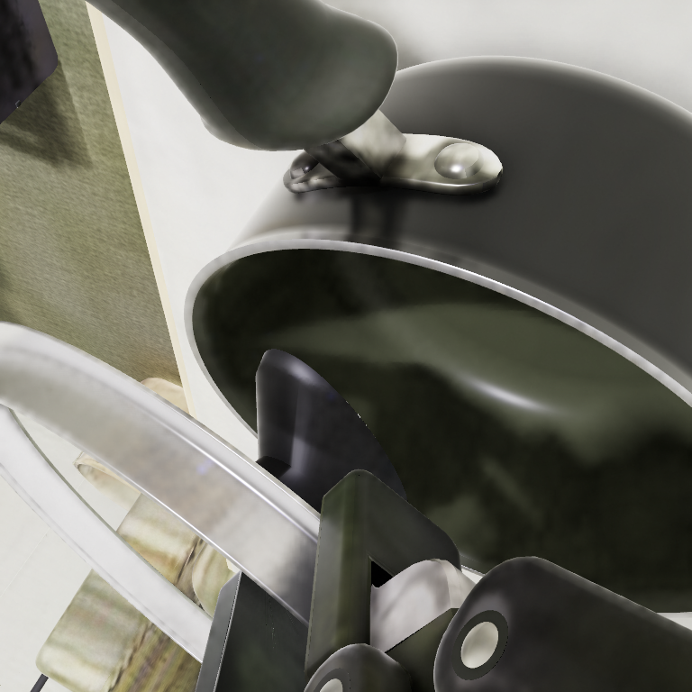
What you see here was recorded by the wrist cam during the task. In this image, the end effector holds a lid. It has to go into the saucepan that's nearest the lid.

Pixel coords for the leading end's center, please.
[342, 438]
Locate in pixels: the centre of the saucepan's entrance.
[447, 461]
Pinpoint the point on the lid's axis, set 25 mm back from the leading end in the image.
[280, 515]
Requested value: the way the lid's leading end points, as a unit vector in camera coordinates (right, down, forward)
[0.57, -0.67, 0.47]
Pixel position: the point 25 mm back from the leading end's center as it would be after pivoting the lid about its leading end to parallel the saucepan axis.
[293, 525]
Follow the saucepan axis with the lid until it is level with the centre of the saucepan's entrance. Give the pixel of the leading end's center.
[352, 420]
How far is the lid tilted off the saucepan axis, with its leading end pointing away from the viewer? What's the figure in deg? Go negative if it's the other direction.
2
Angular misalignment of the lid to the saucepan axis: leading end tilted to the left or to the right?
right
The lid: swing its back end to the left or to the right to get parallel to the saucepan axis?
right
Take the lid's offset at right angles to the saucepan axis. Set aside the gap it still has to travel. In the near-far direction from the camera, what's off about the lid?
It's too far from the camera.
